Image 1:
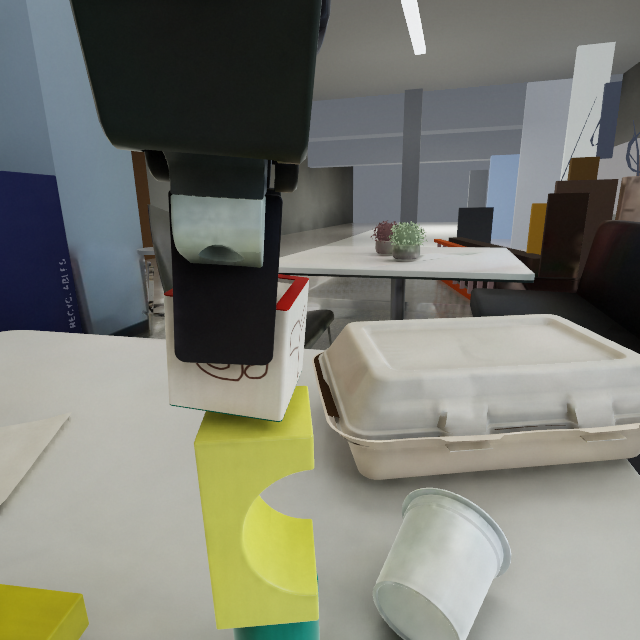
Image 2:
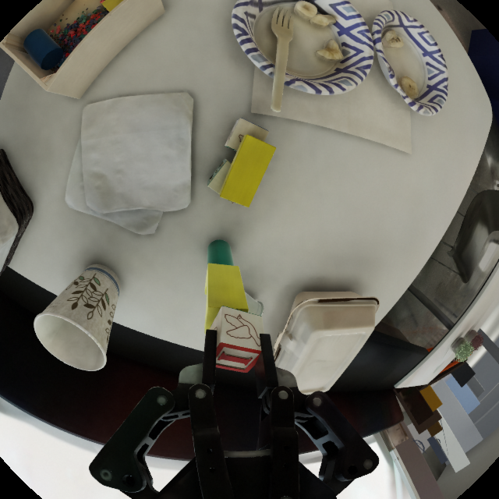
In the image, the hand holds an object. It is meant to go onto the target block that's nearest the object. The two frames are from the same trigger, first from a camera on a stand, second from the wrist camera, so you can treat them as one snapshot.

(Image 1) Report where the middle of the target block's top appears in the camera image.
(257, 409)

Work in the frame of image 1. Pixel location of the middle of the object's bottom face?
(242, 385)

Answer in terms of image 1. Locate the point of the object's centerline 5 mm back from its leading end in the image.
(242, 369)

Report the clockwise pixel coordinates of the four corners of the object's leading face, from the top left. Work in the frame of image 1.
(211, 356), (302, 369), (281, 423), (167, 405)

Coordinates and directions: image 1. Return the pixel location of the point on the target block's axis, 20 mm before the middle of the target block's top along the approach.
(253, 341)

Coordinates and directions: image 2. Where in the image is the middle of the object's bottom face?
(234, 323)

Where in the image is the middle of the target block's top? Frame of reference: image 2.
(225, 322)

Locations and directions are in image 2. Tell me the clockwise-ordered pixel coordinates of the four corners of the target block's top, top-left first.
(207, 306), (249, 309), (241, 336), (204, 334)

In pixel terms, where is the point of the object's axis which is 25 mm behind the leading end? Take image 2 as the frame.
(234, 353)

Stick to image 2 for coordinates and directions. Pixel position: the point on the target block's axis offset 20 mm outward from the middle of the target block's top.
(228, 343)

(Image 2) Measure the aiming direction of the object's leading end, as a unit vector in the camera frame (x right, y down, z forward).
[-0.05, -0.52, 0.85]

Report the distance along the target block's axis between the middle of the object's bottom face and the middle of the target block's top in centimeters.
0.51 cm

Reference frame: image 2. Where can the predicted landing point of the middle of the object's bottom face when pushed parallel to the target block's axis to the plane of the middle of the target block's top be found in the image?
(233, 319)

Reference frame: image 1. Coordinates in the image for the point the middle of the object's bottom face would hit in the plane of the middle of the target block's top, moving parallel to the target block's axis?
(243, 401)

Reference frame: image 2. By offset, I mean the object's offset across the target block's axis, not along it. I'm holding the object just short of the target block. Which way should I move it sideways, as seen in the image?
Left.

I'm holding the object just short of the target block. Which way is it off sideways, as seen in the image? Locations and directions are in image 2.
Right.

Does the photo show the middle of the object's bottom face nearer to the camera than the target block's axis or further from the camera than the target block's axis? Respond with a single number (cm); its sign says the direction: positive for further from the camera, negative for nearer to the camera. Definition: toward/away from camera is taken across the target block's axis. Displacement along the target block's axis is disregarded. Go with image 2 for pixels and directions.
-0.30

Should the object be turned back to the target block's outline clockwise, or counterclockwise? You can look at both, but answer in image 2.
counterclockwise

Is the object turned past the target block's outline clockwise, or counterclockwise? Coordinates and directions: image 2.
clockwise

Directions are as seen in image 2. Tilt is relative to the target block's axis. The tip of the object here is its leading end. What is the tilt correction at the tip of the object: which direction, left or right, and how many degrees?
Left, 6°

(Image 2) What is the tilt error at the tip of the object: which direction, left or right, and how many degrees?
Right, 6°

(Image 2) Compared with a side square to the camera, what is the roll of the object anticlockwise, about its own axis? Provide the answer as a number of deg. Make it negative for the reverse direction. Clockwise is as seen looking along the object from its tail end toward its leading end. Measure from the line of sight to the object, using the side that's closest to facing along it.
-22

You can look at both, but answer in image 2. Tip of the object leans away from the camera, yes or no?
No

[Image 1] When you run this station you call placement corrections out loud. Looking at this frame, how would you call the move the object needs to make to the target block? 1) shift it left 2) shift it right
2

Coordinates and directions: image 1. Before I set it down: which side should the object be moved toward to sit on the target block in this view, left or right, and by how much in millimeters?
Right, 3.8 millimeters

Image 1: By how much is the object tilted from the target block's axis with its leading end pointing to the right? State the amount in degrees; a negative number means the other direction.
-5

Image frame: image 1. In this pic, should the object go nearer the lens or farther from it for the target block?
Nearer

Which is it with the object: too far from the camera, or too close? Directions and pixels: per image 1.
Too far from the camera, 5.7 mm.
